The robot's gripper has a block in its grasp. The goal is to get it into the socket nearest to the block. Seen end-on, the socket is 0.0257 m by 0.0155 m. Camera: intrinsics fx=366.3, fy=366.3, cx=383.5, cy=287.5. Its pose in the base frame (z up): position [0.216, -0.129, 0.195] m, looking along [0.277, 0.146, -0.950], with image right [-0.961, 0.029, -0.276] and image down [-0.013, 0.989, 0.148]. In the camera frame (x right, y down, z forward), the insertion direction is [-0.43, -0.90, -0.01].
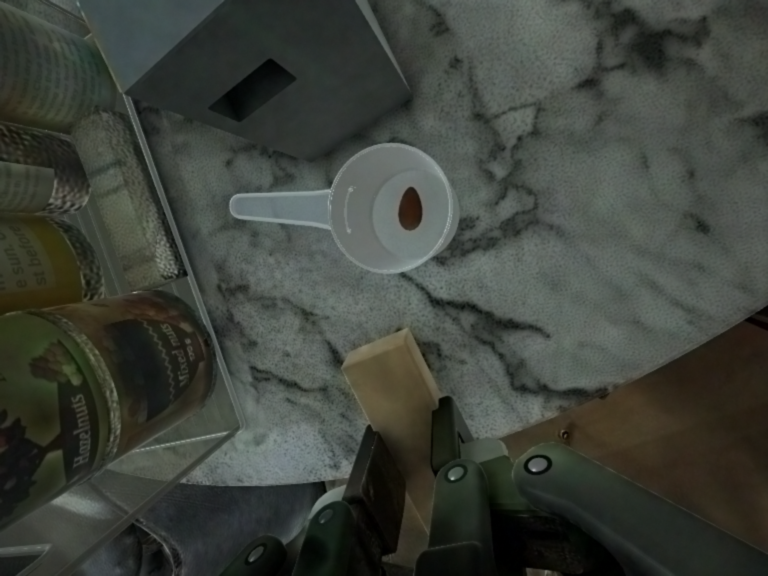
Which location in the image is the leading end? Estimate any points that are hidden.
[375, 346]
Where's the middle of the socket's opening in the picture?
[253, 93]
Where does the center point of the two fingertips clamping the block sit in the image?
[420, 432]
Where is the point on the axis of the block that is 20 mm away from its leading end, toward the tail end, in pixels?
[400, 395]
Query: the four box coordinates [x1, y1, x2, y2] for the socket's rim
[206, 57, 297, 122]
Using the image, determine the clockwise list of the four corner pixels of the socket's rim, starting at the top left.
[206, 108], [270, 57], [297, 78], [239, 122]
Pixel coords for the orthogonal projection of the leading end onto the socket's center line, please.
[377, 350]
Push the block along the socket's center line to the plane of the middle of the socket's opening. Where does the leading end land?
[261, 110]
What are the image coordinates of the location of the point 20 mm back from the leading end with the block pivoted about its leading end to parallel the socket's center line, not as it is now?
[400, 398]
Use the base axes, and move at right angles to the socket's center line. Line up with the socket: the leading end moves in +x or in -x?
-x
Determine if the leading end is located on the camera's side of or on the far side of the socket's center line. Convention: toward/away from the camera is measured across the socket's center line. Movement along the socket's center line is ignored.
far side
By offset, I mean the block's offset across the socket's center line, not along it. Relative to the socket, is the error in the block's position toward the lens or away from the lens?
Away from the lens
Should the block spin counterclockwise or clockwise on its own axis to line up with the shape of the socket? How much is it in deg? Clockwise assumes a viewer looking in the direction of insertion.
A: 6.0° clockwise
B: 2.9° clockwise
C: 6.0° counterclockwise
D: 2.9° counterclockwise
C
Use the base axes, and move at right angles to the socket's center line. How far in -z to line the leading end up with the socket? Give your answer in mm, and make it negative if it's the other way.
-9.3
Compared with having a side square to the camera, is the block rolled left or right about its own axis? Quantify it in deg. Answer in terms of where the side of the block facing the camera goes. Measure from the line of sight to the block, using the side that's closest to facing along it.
18.1° left
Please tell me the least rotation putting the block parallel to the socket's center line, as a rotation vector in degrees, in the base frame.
[6, 3, 2]
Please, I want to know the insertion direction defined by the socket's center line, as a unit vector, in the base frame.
[0.42, -0.91, 0.00]
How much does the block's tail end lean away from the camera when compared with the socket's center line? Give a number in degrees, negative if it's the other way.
7.3
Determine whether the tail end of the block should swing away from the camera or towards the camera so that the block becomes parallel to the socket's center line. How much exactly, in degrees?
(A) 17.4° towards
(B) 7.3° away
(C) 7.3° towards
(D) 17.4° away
C
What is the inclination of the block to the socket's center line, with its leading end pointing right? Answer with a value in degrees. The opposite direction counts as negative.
-1.0
